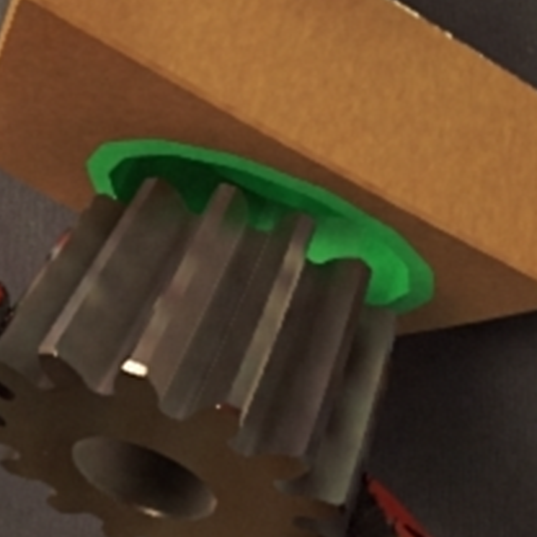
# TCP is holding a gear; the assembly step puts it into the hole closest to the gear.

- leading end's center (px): (223, 309)
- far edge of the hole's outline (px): (238, 279)
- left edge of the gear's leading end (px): (65, 239)
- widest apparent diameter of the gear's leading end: 349 px
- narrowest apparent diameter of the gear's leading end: 212 px
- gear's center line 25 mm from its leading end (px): (143, 479)
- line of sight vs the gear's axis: 53.0°
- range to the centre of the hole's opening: 11.8 cm
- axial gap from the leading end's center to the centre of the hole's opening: 13.3 mm
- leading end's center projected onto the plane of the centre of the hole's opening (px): (263, 215)
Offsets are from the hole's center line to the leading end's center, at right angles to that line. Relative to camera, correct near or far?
Far
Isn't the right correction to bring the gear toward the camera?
No
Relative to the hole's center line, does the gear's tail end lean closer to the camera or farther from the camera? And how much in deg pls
closer, 23.6°
